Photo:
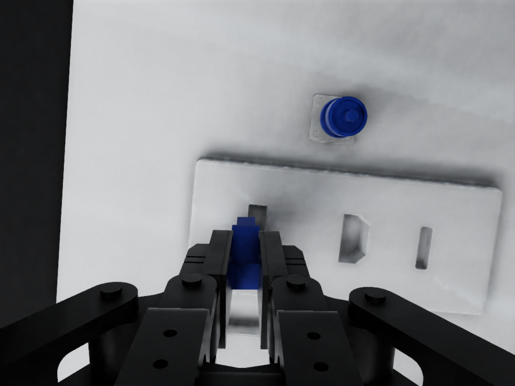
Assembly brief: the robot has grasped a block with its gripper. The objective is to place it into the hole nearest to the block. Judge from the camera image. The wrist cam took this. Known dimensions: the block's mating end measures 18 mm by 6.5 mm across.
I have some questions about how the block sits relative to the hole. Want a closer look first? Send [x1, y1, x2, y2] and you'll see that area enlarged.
[180, 200, 290, 310]
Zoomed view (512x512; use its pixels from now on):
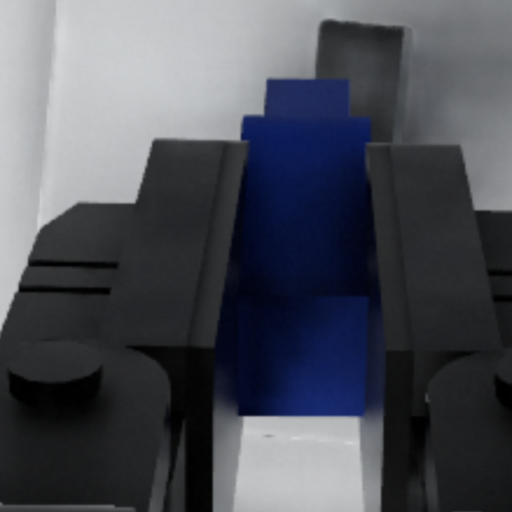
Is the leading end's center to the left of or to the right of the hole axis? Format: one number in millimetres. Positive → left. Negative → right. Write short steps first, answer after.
Leading end at [307, 182], hole at [354, 143]
Gap along the axis ≈ 3.9 mm
Pushed straight in, it lands at [306, 172]
Its miss has a component of 48.1 px left
Scale that way ≈ 12.39 px/mm
Offset = 48.1 / 12.39 = 3.9 mm
Answer: 3.9
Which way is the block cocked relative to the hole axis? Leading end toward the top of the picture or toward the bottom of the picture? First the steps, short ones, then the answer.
Leading end at [307, 182]
20 mm back along its center line: [303, 311]
If it were straight, that would be at [310, 242]
The difference has a component of 71.8 px toward the bottom of the picture
At about 13.91 px/mm, that's 71.8 / 13.91 = 5.2 mm
Its back end leans asin(5.2 / 20) = 15° that way, so its leading end points toward the top of the picture
Answer: Up
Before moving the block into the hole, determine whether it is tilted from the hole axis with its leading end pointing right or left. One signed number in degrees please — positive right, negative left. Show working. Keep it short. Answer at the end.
Leading end at [307, 182]
20 mm back along its center line: [303, 311]
If it were straight, that would be at [310, 242]
The difference has a component of 7.0 px left
At about 14.23 px/mm, that's 7.0 / 14.23 = 0.5 mm
Its back end leans asin(0.5 / 20) = 1° that way, so its leading end points right
Answer: 1
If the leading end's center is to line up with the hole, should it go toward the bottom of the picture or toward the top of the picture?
Up
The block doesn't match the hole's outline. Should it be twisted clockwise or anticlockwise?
clockwise
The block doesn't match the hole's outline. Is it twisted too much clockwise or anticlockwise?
anticlockwise
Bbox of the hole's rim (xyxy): [296, 19, 414, 265]
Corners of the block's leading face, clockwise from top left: [266, 78], [350, 79], [346, 283], [266, 282]
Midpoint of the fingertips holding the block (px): [303, 307]
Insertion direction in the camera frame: [-0.03, -0.11, 0.99]
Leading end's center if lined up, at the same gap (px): [356, 152]
